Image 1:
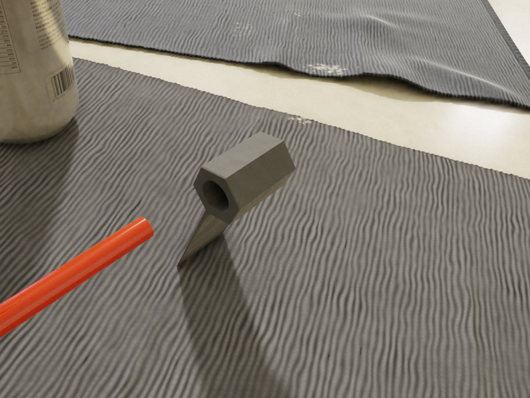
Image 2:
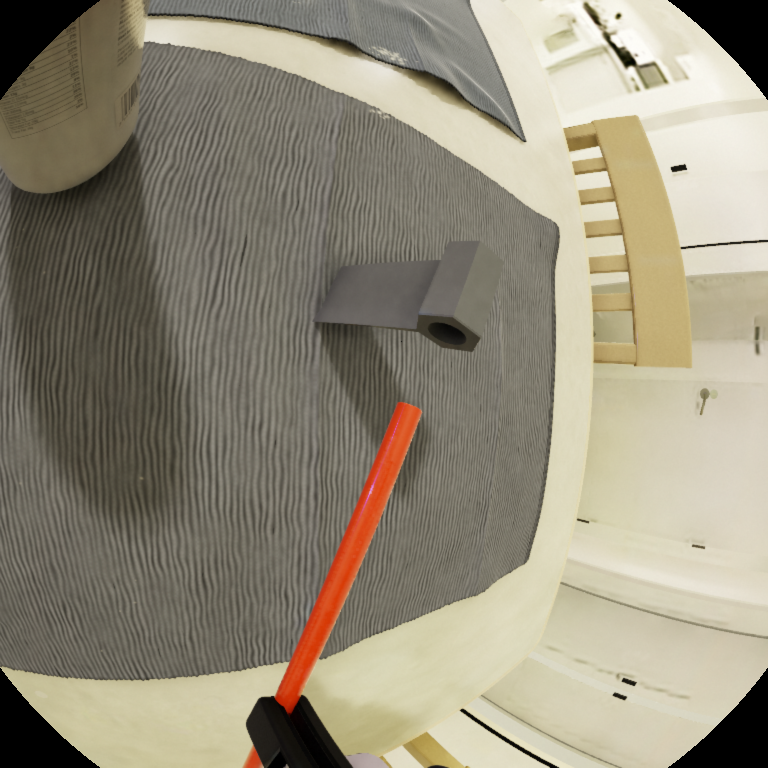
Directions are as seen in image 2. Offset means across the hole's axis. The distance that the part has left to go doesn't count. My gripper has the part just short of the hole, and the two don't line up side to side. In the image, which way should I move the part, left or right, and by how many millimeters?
Right, 2.3 mm
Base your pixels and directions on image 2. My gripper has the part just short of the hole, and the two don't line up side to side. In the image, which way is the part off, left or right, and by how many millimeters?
Left, 2.3 mm
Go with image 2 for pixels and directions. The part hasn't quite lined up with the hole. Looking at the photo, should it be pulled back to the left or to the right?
It should be pulled back to the right.
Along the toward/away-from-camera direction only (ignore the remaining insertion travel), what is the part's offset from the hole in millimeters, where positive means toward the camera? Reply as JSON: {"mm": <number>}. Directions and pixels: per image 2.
{"mm": 3.8}
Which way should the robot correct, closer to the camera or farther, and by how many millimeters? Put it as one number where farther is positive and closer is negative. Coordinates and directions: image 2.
+3.8 mm
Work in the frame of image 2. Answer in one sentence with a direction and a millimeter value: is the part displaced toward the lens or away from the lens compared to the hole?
It is displaced 3.8 mm toward the lens.
